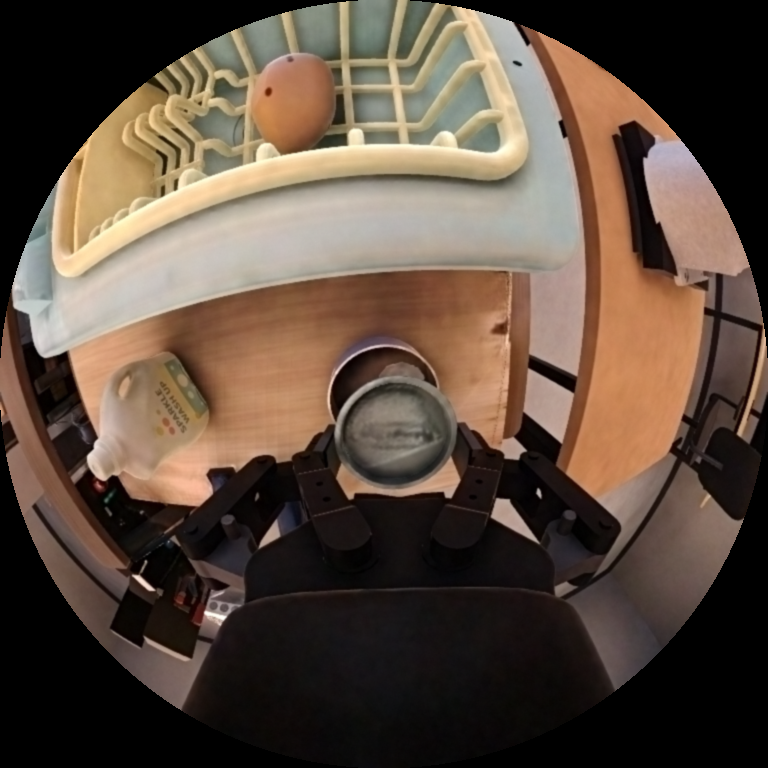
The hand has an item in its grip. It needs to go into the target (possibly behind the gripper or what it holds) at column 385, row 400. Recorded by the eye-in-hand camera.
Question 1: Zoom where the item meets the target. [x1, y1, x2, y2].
[260, 290, 530, 560]
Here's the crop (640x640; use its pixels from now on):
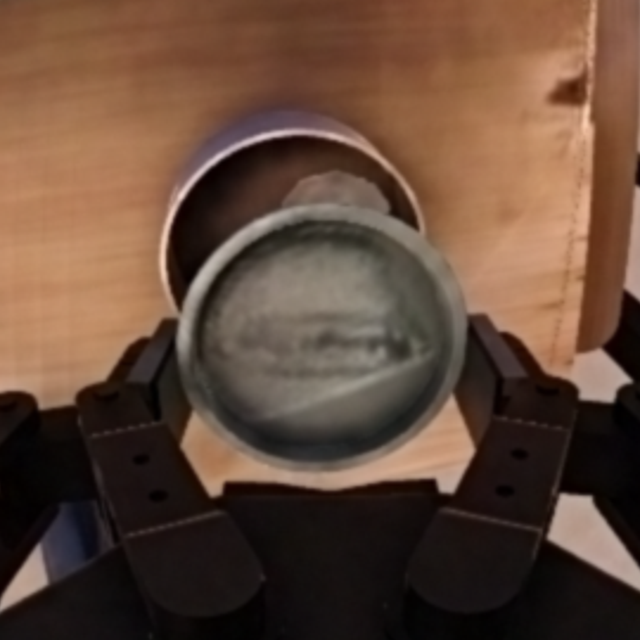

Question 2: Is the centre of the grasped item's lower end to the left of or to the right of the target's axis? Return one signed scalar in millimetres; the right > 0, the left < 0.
0.8

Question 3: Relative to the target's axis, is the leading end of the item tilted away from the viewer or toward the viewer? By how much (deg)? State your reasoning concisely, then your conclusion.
If it were straight, the item would be seen about 32° from end-on
It's seen about 24° from end-on
Its back end leans 32 - 24 = 8° toward the viewer, so its leading end points away from the viewer
So: Away, 8°

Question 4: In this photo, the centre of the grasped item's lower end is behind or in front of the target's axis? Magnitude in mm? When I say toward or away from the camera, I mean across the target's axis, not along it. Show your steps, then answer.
Leading end at (321, 336), target at (296, 262)
Gap along the axis ≈ 6.3 mm
Pushed straight in, it lands at (317, 323)
Its miss has a component of 64.2 px away from the viewer
Scale that way ≈ 3.77 px/mm
Offset = 64.2 / 3.77 = 17.0 mm
So: Behind, 17.0 mm

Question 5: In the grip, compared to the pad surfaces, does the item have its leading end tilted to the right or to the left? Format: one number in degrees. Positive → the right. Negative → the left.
-6

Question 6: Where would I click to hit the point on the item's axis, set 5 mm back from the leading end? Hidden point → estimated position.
(324, 345)

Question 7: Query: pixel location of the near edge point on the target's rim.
(259, 139)

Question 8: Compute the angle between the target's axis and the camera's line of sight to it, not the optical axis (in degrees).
25°

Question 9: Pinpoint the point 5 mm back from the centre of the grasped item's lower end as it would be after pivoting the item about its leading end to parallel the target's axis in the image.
(325, 347)
